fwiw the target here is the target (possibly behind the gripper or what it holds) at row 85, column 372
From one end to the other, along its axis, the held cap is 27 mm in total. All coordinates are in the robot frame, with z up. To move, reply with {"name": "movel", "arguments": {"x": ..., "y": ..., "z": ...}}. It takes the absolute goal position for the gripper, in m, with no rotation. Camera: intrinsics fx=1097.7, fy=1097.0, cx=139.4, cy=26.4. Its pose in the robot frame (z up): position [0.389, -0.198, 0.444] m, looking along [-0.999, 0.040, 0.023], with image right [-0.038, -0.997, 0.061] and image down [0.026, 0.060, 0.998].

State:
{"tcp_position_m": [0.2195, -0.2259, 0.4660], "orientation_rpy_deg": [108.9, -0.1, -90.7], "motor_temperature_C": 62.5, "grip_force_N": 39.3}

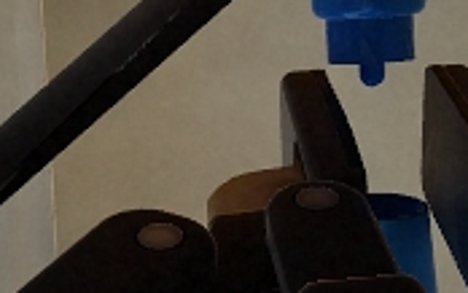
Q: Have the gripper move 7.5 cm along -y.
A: {"name": "movel", "arguments": {"x": 0.2195, "y": -0.3009, "z": 0.4660}}
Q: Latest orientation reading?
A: [108.9, -0.1, -90.7]
